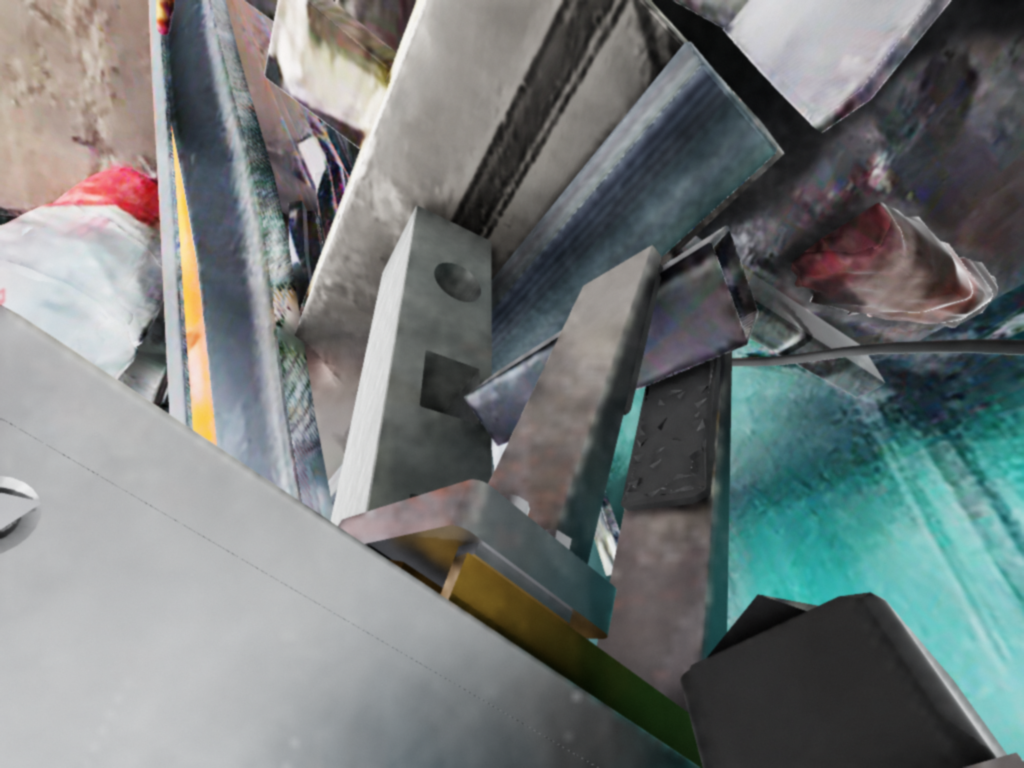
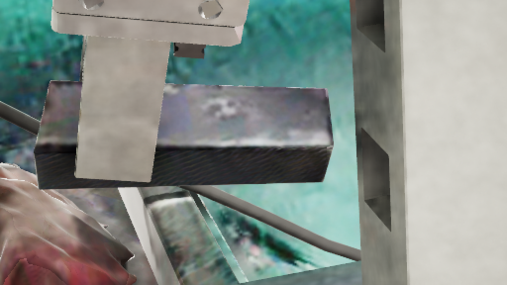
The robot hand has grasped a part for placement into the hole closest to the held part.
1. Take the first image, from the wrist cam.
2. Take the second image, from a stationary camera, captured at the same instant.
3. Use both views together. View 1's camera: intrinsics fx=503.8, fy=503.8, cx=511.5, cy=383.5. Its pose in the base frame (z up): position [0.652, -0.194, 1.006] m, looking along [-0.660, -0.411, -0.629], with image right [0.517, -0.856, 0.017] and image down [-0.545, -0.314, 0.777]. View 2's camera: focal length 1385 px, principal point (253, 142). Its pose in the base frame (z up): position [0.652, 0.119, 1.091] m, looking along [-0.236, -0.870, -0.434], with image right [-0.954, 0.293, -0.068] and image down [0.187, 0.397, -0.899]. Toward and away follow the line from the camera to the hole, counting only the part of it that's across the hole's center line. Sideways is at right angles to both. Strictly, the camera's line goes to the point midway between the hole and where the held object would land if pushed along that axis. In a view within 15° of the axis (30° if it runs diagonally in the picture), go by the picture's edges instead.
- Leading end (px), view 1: (498, 406)
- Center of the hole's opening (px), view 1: (451, 386)
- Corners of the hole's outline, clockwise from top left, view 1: (425, 349), (479, 369), (478, 424), (419, 406)
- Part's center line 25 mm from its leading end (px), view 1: (548, 380)
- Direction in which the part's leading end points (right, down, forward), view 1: [-0.69, 0.38, 0.62]
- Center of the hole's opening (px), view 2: (376, 178)
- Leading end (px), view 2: (326, 135)
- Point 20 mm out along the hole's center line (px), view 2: (317, 190)
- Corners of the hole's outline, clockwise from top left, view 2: (361, 126), (388, 155), (391, 232), (364, 200)
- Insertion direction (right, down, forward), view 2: [0.95, -0.19, 0.24]
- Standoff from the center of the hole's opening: 11 mm
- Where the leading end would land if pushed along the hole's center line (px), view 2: (358, 129)
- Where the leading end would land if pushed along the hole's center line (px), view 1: (484, 421)
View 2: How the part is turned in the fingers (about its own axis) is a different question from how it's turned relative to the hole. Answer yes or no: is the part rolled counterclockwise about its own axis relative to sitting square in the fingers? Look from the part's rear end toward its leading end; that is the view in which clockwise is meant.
No
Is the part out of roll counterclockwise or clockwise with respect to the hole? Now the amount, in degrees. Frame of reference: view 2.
39° clockwise
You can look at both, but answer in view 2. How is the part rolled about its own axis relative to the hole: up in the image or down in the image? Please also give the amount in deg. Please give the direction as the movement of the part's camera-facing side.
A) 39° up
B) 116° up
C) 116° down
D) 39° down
D
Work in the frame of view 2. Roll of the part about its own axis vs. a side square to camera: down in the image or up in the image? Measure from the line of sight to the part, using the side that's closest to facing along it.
Up
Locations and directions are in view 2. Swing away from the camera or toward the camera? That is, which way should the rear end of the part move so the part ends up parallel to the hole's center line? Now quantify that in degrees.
8° toward
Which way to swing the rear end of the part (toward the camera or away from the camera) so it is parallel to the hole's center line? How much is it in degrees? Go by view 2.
8° toward
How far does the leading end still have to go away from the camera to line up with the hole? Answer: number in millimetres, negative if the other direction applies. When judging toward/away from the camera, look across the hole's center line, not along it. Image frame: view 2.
-7
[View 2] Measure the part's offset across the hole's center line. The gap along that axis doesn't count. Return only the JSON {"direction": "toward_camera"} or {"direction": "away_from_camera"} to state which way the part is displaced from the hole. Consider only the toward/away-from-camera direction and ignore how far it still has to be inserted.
{"direction": "away_from_camera"}
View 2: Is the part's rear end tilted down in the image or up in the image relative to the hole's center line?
Up
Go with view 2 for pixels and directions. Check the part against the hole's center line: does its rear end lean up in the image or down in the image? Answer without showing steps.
Up
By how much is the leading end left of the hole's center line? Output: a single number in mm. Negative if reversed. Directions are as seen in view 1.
-18
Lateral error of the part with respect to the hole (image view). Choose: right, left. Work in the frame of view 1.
Right
